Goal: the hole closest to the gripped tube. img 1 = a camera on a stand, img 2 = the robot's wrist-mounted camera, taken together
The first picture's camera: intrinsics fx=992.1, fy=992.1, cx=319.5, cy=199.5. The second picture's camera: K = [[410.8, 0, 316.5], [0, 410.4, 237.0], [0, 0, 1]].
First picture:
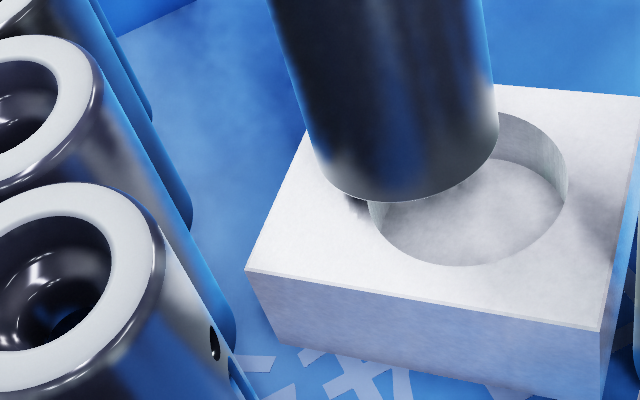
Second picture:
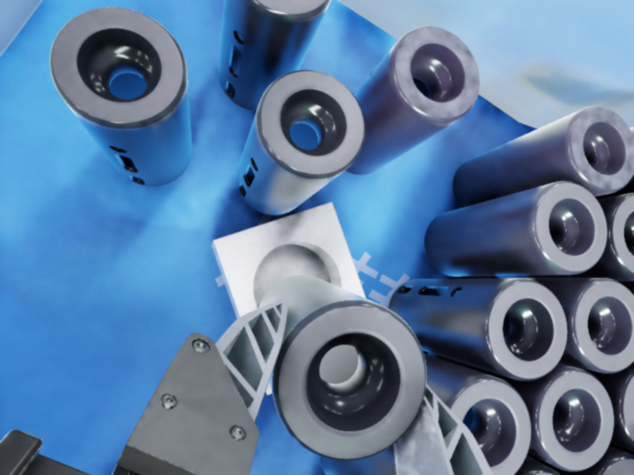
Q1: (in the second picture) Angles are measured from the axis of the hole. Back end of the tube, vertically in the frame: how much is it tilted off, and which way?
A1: 5.1°, down
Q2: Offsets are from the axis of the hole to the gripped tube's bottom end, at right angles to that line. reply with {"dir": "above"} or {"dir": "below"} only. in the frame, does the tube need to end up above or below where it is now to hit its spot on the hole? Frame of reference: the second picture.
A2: {"dir": "above"}
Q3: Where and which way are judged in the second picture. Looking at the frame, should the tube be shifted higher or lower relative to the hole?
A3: Higher
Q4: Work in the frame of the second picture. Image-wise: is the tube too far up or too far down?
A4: Too far down
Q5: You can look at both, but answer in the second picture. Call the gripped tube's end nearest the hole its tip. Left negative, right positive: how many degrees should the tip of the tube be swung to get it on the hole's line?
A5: -4.8°
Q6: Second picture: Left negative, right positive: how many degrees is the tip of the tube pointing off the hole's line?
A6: 4.8°
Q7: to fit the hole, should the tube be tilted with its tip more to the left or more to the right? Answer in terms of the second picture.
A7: left
